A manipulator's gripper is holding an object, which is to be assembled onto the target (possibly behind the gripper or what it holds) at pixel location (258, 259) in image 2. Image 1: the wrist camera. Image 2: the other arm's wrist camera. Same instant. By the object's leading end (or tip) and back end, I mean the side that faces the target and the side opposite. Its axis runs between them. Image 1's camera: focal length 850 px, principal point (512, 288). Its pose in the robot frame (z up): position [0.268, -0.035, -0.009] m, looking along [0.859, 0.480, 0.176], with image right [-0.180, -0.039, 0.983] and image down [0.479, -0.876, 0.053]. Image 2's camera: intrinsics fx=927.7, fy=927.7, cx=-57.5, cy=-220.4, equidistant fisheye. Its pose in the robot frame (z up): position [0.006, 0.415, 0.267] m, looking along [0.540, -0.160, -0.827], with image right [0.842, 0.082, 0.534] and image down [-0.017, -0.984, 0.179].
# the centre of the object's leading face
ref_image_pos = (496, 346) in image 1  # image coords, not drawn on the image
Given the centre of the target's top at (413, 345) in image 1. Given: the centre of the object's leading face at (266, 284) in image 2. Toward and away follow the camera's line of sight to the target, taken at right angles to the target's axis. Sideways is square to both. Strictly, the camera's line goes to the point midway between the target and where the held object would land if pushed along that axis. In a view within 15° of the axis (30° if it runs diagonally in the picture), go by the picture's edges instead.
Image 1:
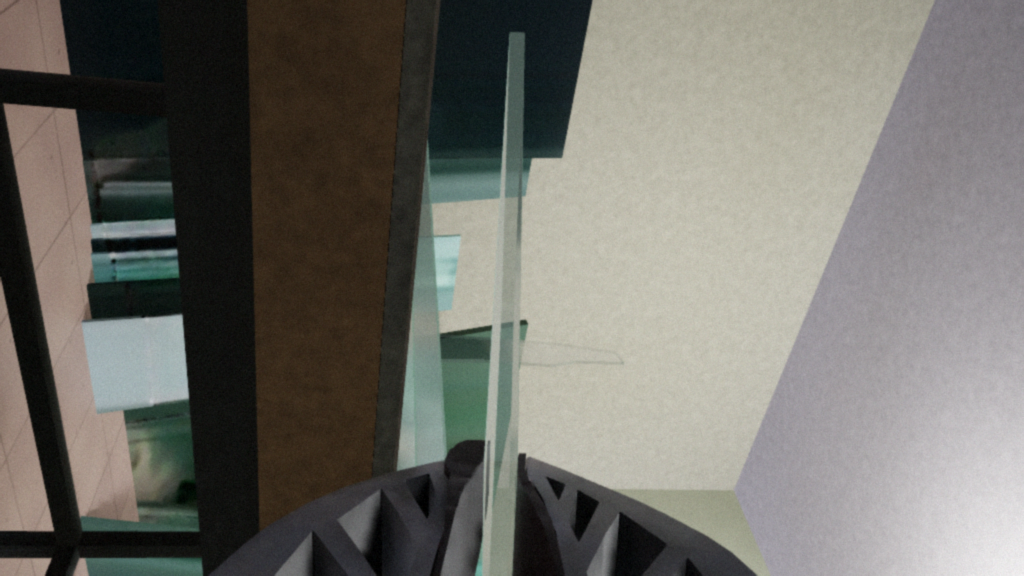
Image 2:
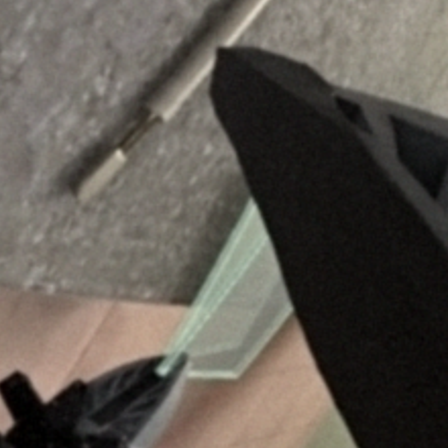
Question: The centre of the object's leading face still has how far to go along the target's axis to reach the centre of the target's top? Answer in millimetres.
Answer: 17.6 mm
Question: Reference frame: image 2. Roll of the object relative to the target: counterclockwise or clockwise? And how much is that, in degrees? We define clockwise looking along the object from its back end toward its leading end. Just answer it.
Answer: Clockwise, 3°
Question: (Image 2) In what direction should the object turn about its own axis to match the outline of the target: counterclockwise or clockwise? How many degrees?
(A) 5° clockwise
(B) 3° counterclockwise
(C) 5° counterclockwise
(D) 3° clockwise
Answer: B
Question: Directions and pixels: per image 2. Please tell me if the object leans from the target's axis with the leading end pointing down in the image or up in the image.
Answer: Up
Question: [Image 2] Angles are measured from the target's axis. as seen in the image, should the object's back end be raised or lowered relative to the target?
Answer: it should be raised.
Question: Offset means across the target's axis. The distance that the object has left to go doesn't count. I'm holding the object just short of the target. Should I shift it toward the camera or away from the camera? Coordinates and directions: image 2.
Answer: I should shift it away from the camera.
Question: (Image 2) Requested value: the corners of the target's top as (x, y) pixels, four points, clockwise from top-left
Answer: (281, 150), (341, 158), (236, 350), (165, 362)
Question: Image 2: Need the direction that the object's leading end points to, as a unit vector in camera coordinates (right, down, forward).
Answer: [-0.39, -0.25, 0.89]
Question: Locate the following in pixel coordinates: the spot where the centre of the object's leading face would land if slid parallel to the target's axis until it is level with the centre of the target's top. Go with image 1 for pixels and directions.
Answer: (416, 342)
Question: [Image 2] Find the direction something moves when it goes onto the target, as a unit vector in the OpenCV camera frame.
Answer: [-0.53, -0.18, 0.83]
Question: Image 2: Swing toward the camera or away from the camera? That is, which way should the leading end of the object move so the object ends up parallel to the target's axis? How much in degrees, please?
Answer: Toward, 5°
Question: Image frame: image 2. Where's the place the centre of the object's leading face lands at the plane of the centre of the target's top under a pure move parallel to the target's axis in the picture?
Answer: (246, 271)
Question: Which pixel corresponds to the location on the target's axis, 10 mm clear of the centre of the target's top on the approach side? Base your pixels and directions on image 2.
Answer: (270, 267)
